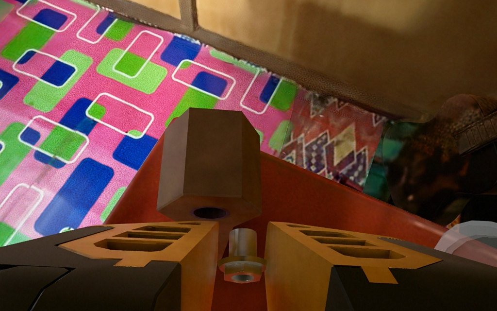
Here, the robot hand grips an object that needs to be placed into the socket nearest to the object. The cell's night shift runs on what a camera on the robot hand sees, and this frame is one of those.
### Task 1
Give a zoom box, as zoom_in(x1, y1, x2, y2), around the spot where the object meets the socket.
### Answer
zoom_in(150, 121, 340, 311)
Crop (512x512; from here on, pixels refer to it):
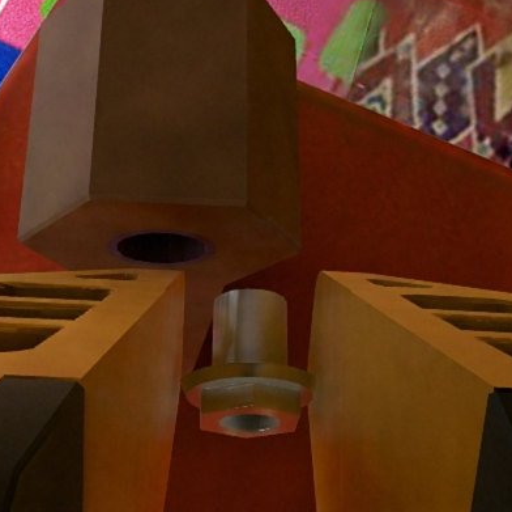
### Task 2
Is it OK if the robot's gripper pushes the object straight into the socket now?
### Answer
Not yet. Tilt the object's back end 5.1° away from the camera, pivoting on its leading end. Shift the object 9.9 mm left. Then guide it straight in.
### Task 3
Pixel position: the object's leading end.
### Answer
[250, 303]
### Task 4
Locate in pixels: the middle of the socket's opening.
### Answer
[161, 248]
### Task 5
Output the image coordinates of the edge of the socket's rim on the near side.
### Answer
[160, 232]
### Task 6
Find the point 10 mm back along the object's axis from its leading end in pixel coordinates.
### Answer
[249, 394]
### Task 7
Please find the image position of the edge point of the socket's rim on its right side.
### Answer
[207, 249]
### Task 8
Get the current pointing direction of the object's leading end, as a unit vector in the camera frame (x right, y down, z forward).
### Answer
[0.00, -0.84, 0.55]
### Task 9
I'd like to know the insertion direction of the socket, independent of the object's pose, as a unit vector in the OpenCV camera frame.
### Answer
[-0.01, -0.88, 0.47]
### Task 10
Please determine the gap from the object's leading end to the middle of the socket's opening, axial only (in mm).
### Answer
6.1 mm
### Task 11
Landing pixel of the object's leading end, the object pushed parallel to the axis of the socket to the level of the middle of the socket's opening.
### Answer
[250, 249]
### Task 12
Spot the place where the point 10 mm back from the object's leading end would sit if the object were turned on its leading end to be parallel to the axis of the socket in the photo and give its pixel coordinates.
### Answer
[250, 396]
